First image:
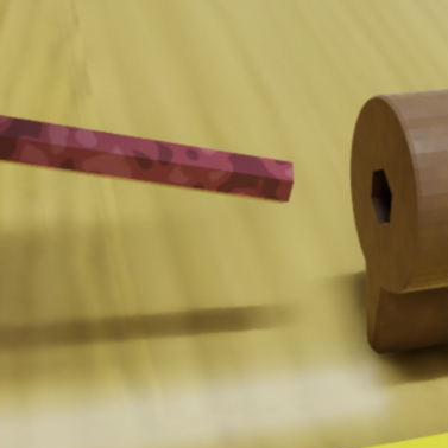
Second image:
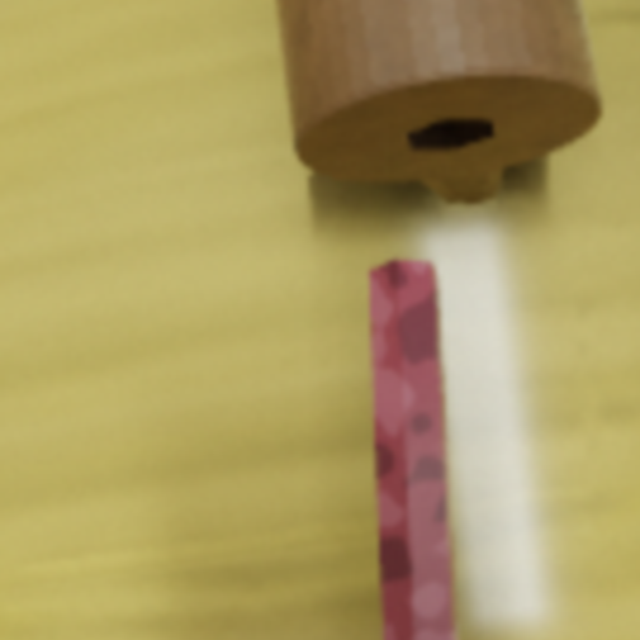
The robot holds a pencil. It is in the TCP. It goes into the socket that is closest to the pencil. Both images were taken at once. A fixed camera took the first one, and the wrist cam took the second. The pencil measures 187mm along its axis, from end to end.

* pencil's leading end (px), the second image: (404, 273)
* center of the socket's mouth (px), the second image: (449, 135)
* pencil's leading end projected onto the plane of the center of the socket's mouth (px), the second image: (384, 143)
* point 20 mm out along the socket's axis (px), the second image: (479, 326)
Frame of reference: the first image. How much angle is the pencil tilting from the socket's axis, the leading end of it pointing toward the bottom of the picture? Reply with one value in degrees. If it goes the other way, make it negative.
14.2
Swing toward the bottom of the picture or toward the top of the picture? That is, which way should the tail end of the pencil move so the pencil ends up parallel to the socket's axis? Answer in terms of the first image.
down
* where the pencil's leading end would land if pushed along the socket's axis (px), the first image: (368, 173)
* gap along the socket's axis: 13.8 mm
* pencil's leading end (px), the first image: (287, 183)
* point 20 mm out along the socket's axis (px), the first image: (259, 211)
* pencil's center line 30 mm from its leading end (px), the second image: (418, 580)
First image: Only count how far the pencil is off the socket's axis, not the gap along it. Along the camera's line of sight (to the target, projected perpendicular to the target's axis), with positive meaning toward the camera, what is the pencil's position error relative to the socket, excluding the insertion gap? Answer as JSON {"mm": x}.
{"mm": -5.2}
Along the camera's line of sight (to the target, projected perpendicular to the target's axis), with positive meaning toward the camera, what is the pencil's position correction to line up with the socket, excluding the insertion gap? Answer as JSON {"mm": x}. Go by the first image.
{"mm": 5.2}
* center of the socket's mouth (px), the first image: (381, 197)
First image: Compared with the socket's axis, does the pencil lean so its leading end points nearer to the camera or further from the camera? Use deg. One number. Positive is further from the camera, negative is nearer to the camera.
3.5
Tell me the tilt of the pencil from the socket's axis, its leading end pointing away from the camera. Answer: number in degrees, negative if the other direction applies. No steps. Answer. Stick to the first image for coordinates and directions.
3.5
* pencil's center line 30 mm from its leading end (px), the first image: (97, 154)
